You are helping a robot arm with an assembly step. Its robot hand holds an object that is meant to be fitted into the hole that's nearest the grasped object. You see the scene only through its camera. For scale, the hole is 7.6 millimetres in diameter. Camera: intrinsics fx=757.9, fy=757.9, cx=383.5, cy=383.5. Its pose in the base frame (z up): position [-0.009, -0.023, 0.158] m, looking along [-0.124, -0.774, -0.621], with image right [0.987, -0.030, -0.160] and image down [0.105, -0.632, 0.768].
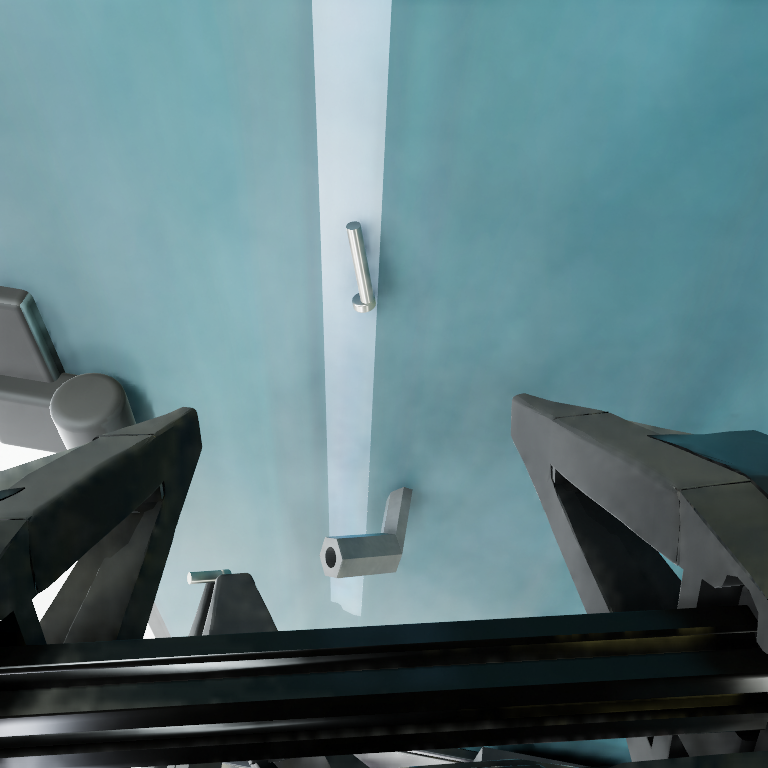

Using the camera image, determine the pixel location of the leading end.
(229, 579)
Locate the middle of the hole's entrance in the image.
(330, 557)
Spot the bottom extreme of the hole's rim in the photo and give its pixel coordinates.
(331, 568)
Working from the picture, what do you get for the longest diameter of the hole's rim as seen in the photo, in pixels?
21 px
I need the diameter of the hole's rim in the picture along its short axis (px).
11 px
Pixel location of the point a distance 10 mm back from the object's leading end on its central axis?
(201, 581)
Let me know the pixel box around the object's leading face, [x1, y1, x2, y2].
[225, 569, 233, 589]
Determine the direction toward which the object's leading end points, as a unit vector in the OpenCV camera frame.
[0.83, 0.07, 0.55]
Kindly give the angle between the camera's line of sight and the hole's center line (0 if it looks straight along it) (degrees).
58.8 degrees
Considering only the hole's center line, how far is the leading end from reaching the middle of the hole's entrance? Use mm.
36.0 mm
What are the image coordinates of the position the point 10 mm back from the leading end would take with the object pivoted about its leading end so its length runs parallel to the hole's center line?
(201, 581)
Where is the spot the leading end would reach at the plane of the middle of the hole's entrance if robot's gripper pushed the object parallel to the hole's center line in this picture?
(319, 570)
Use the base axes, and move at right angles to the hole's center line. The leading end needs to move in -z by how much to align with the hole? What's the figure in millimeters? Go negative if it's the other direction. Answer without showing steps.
1.8
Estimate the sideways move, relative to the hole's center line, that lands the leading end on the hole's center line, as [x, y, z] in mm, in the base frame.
[4.8, 8.5, -1.8]
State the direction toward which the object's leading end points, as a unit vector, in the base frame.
[0.76, -0.49, -0.42]
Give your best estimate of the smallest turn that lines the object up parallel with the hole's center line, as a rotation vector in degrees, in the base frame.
[0, 1, -1]
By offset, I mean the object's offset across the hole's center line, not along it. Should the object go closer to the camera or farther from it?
Closer
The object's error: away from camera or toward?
Away from the camera.
